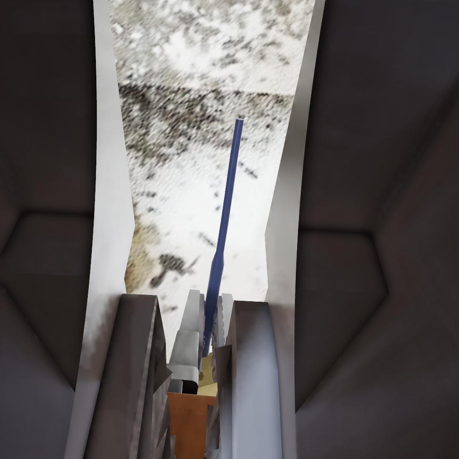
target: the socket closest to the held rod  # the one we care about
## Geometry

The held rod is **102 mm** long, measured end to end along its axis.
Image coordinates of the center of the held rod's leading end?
[203, 353]

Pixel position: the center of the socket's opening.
[197, 376]

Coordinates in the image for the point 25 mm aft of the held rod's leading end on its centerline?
[210, 306]

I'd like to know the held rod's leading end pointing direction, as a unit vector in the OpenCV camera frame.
[-0.15, 0.89, 0.42]

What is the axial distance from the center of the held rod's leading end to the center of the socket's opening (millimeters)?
9.4

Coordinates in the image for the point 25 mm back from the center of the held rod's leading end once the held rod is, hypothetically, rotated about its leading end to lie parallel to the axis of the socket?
[205, 306]

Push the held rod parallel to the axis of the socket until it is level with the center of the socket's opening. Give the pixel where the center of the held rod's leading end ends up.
[202, 369]

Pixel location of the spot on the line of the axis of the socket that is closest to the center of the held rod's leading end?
[197, 359]

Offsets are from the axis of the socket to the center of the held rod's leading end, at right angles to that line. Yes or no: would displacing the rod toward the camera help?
Yes

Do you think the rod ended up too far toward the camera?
No

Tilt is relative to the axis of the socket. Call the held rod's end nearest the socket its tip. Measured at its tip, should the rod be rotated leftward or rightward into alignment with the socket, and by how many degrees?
Rightward, 5°

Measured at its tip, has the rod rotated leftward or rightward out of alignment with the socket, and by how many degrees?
Leftward, 5°
